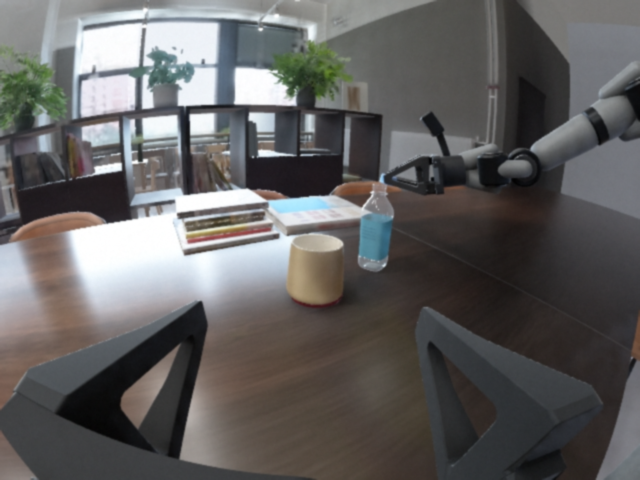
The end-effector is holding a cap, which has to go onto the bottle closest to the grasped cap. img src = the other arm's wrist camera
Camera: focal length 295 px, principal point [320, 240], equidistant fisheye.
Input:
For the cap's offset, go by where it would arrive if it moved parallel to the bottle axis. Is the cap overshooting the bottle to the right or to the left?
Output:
right

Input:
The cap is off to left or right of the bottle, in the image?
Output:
Right

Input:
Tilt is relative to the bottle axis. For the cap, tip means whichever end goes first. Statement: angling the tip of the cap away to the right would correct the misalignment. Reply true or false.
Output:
true

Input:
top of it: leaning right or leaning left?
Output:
right

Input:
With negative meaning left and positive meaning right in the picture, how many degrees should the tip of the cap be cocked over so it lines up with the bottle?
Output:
11°
